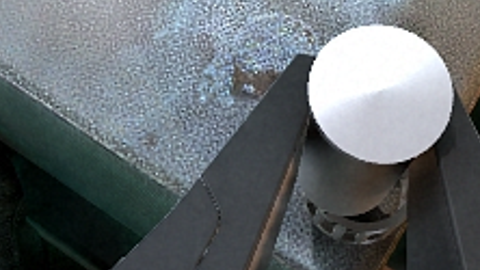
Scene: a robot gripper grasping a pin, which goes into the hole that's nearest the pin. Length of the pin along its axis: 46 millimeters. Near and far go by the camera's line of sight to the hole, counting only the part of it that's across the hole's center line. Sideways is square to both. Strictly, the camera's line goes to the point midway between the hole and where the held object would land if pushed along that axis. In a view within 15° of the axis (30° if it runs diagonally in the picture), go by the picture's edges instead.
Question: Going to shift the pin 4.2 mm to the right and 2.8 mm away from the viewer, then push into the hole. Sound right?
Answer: Yes. It's already straight, so go ahead.
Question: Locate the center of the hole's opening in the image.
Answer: [365, 172]
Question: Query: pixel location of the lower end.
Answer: [345, 166]
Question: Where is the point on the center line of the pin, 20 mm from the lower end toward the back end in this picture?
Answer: [358, 138]
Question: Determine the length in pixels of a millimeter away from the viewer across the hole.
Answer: 4.7
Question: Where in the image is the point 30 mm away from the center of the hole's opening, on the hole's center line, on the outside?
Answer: [391, 129]
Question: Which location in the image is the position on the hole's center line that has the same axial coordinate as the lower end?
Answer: [370, 165]
